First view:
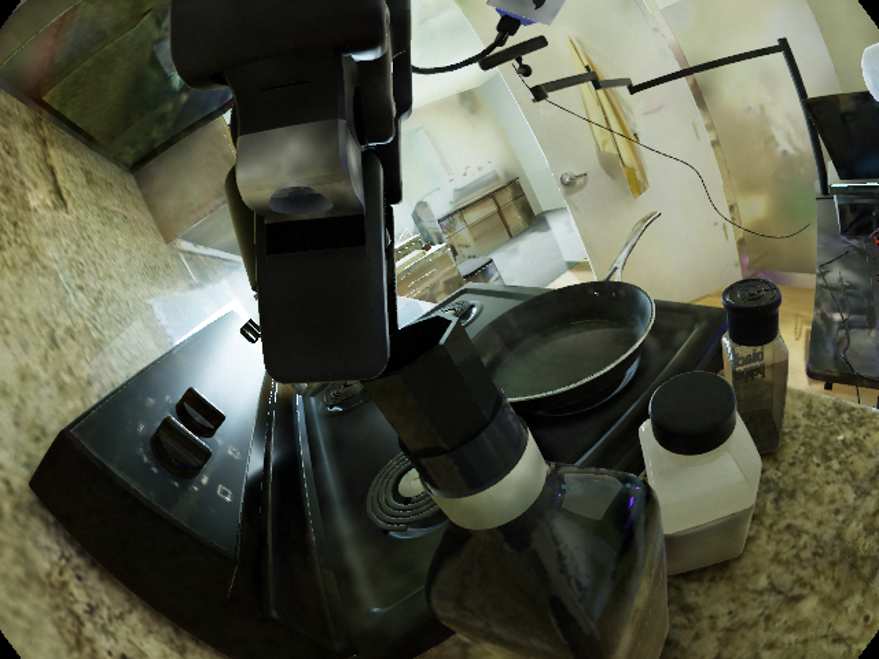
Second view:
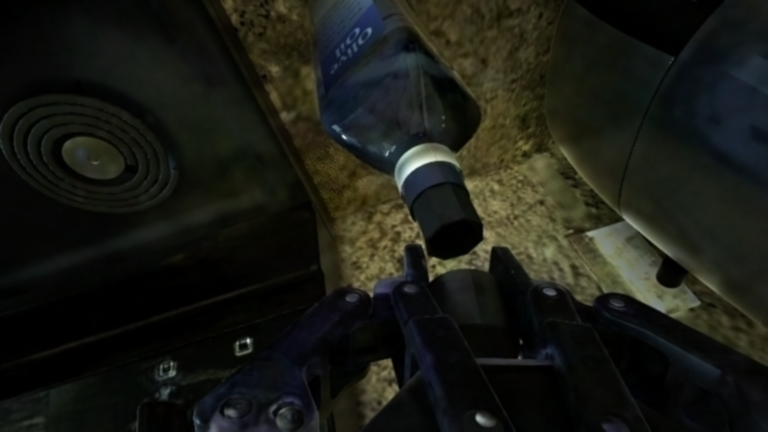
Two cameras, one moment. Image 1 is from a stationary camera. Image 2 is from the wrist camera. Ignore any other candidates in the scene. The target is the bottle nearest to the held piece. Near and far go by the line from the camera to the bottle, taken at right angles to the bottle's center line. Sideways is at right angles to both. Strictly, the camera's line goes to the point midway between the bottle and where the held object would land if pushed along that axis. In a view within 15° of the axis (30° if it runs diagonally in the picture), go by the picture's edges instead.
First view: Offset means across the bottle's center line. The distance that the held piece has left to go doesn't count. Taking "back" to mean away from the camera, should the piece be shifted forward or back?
forward
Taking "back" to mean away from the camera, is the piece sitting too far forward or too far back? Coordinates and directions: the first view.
too far back
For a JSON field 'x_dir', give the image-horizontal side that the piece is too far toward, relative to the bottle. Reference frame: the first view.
left
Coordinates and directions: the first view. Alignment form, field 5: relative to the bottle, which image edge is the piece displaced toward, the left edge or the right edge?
Left edge
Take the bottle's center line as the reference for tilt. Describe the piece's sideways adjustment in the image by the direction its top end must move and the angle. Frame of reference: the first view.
Left, 12°
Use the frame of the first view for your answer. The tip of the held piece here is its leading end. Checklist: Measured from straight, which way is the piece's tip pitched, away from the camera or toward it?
The tip is pitched 11° toward the camera.
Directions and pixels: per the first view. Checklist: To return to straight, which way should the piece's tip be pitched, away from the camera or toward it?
The tip should be pitched 11° away from the camera.
